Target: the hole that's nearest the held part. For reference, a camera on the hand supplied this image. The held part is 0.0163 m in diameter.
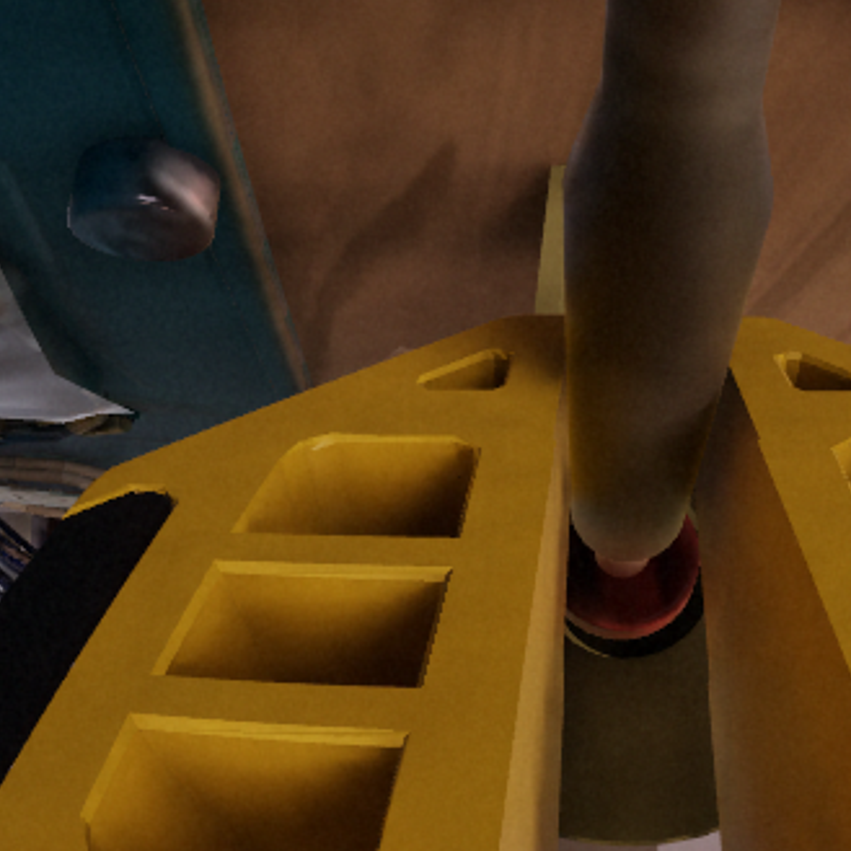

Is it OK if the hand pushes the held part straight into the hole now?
No. Tilt the held part's tail end 5° left and 10° down in the image, pivoting on its leading end. Then guide it straight in.
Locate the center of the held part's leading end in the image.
(620, 568)
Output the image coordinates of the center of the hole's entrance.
(625, 568)
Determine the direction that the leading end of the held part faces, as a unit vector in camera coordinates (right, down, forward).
[-0.07, 0.43, 0.90]
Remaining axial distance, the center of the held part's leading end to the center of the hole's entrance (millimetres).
Can't tell exactly from nearly end-on: probably 2 to 15 mm. A look from the side would help.
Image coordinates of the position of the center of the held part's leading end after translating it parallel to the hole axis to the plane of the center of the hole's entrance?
(622, 571)
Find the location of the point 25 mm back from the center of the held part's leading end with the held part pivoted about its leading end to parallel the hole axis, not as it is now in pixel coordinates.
(601, 540)
